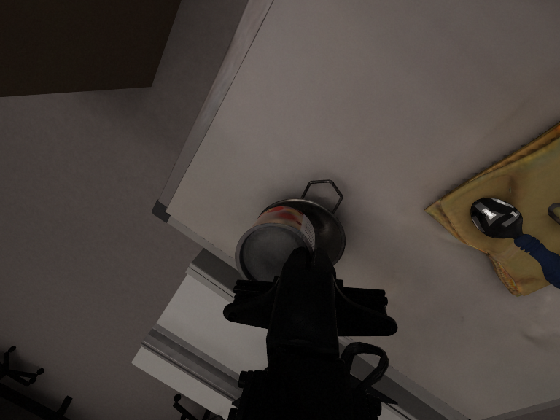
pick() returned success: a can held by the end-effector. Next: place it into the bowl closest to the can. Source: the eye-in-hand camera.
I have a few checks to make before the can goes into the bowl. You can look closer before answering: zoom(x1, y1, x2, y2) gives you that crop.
zoom(210, 150, 410, 350)
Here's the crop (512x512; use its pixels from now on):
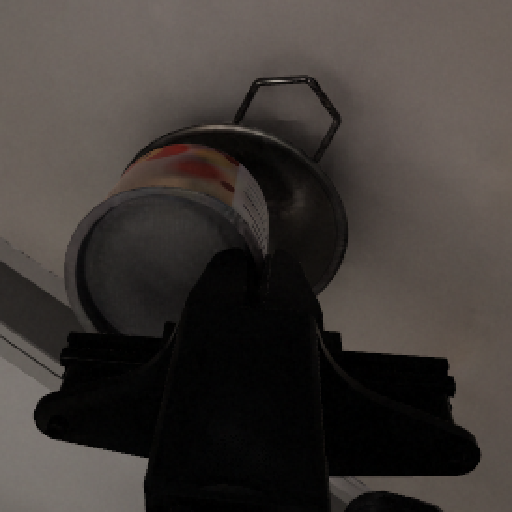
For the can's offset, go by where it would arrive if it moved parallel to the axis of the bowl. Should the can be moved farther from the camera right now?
Yes
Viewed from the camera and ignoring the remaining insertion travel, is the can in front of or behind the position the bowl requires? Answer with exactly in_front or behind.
in_front
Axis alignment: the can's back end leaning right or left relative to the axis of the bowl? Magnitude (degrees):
0°
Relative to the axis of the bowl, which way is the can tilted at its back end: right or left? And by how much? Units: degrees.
0°
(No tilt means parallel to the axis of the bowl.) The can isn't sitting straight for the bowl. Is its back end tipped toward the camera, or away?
Toward
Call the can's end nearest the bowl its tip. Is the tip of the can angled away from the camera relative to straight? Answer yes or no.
yes
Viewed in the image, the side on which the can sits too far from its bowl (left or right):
Left
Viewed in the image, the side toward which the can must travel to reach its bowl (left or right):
Right
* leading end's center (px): (189, 219)
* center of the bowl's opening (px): (225, 231)
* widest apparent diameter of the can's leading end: 159 px
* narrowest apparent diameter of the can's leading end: 145 px
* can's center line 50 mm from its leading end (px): (168, 276)
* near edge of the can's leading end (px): (209, 146)
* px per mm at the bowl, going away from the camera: 1.9
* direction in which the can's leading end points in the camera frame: [0.15, -0.28, 0.95]
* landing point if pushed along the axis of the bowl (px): (193, 205)
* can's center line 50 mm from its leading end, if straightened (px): (160, 301)
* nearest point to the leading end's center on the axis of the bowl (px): (222, 245)
